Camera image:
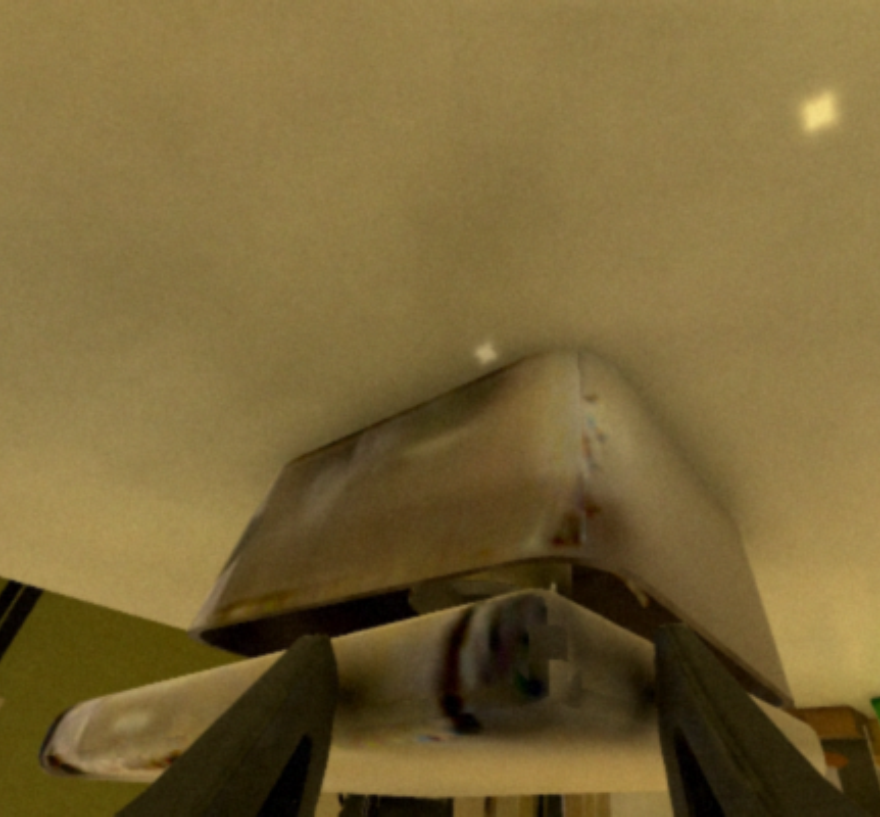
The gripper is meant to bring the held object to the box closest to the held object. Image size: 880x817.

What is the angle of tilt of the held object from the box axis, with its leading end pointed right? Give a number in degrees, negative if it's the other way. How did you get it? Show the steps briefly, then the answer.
Leading end at x=460, y=710
20 mm back along its center line: x=457, y=778
If it were straight, that would be at x=452, y=778
The difference has a component of 5.2 px right
At about 3.01 px/mm, that's 5.2 / 3.01 = 1.7 mm
Its rear end leans asin(1.7 / 20) = 5° that way, so its leading end points left
Answer: -5
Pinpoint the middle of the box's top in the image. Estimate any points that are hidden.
x=493, y=673
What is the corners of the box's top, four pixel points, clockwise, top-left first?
x=166, y=632, x=598, y=543, x=808, y=712, x=456, y=720
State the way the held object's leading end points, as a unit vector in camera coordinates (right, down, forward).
[0.00, -0.79, 0.62]
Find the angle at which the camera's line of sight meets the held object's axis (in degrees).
81 degrees
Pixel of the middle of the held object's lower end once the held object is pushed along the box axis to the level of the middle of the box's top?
x=466, y=663
